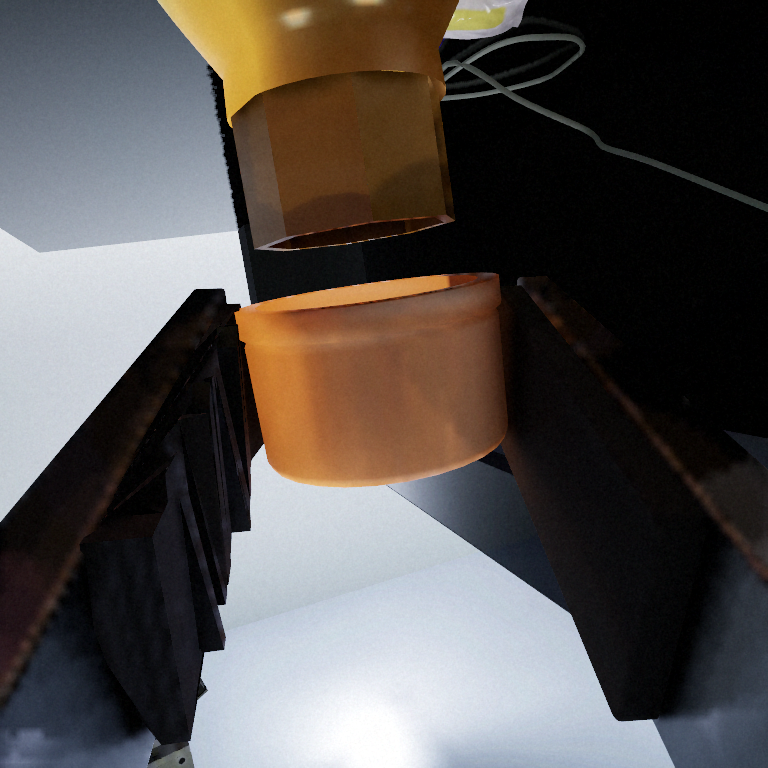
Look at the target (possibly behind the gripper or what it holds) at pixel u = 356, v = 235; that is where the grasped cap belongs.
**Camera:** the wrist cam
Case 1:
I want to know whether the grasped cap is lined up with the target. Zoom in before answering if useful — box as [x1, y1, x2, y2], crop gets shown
[180, 120, 590, 530]
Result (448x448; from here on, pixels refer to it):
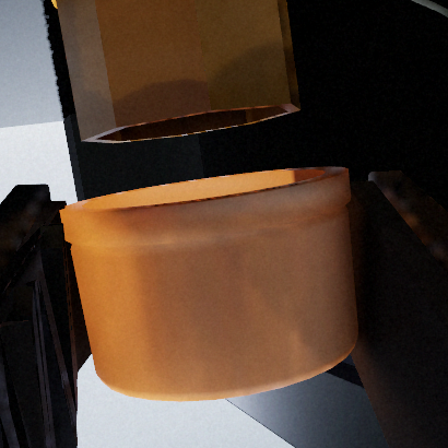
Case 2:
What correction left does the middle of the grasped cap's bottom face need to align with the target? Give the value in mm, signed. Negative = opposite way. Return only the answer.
0
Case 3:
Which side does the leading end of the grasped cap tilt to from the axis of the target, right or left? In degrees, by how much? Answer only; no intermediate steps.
0°
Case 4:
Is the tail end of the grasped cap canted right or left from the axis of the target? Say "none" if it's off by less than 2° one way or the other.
none
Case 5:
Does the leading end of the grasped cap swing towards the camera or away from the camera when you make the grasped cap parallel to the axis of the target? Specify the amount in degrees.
4° away
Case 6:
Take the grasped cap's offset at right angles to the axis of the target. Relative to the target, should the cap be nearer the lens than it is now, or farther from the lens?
Farther
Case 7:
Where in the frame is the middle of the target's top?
(193, 126)
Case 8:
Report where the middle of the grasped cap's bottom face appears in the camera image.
(203, 187)
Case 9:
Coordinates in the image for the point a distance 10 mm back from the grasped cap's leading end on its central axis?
(216, 277)
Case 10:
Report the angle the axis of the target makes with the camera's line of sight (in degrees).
85
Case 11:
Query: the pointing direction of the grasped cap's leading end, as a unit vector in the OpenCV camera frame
[-0.14, -0.97, -0.22]
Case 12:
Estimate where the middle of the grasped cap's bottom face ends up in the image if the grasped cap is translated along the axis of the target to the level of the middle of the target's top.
(193, 121)
